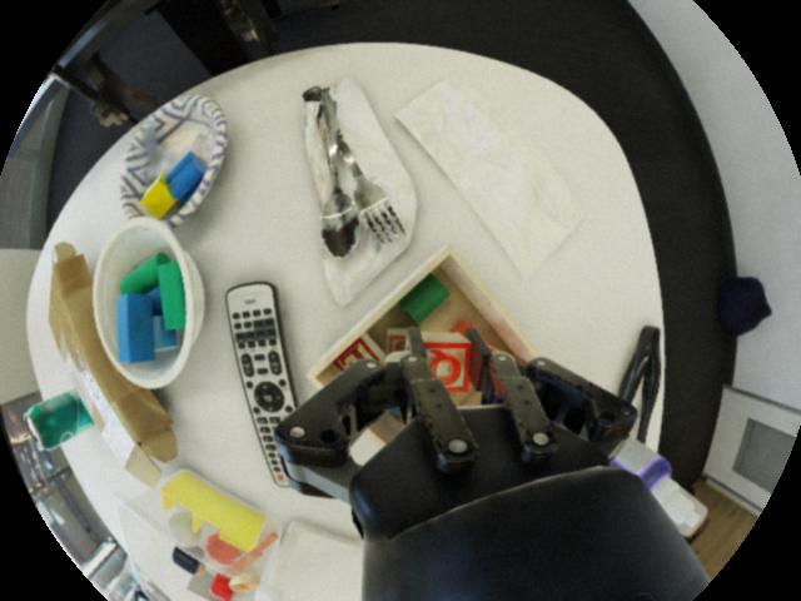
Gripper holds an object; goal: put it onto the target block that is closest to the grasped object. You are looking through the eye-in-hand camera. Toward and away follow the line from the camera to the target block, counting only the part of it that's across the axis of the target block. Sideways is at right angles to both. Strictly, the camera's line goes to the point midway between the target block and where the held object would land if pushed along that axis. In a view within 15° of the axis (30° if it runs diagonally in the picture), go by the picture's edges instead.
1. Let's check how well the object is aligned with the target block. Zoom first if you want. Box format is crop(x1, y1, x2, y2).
crop(390, 290, 520, 420)
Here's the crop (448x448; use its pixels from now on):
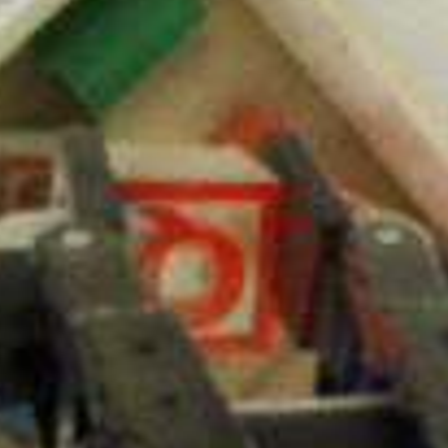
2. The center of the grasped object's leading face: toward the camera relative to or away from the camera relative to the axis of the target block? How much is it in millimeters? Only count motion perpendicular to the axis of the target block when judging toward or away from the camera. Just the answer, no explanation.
toward, 0.4 mm
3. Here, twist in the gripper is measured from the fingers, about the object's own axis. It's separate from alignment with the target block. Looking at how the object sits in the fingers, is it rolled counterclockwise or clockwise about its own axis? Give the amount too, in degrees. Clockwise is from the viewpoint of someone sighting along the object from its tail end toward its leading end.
0 degrees
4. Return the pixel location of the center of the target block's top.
(56, 220)
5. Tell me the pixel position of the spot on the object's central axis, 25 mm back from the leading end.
(183, 262)
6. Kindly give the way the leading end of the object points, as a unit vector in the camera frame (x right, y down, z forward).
[-0.05, -0.07, 1.00]
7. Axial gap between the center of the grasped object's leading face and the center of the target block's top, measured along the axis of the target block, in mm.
Can't tell exactly from this far: about 23 to 47 mm. A closer look would help.
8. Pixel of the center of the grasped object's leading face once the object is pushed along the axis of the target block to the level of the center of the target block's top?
(130, 183)
